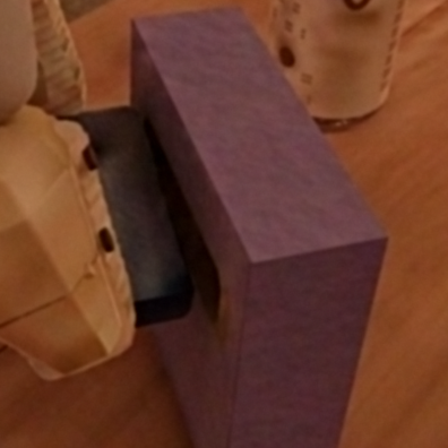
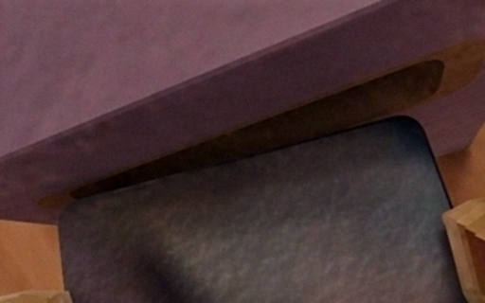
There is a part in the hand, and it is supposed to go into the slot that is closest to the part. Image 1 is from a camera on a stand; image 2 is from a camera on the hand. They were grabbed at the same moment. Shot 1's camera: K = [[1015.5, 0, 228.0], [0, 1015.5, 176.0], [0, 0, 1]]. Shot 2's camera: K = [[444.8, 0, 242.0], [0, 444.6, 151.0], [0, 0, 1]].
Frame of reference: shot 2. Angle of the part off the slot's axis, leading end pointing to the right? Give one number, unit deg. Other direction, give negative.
1
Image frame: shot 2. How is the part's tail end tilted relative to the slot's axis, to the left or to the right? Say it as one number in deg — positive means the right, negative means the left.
-1
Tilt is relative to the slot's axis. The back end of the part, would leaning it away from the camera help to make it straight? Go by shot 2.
No
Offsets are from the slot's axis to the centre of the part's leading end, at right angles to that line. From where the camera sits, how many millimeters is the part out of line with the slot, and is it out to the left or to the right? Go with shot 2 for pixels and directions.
4.1 mm, to the left
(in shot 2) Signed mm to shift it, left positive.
-4.1 mm
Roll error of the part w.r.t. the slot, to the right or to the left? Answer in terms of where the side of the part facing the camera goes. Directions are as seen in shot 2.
right
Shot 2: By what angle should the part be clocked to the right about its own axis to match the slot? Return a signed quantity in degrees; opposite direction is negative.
-11
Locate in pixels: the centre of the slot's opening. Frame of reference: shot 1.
(177, 212)
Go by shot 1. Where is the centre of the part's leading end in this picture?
(164, 204)
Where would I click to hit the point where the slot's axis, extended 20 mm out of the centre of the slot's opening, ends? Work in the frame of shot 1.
(117, 223)
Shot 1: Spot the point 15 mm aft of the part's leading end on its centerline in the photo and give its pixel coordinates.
(119, 212)
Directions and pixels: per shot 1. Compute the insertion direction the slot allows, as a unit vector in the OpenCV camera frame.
[0.94, -0.16, 0.29]
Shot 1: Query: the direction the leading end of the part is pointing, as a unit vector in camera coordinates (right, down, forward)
[0.95, -0.16, 0.25]
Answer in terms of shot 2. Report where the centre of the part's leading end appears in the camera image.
(234, 164)
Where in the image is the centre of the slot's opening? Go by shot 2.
(248, 145)
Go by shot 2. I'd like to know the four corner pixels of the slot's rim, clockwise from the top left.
(58, 195), (447, 52), (437, 96), (118, 207)
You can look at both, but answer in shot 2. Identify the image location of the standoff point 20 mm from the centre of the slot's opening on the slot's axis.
(271, 232)
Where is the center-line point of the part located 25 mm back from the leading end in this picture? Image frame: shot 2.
(261, 277)
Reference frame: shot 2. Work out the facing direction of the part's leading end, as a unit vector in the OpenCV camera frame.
[-0.23, -0.93, 0.28]
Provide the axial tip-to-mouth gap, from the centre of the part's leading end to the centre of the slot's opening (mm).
3.3 mm
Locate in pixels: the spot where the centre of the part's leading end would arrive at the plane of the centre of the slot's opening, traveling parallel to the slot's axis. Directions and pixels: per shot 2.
(230, 150)
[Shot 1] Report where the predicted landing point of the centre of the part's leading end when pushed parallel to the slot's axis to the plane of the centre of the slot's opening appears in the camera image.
(174, 202)
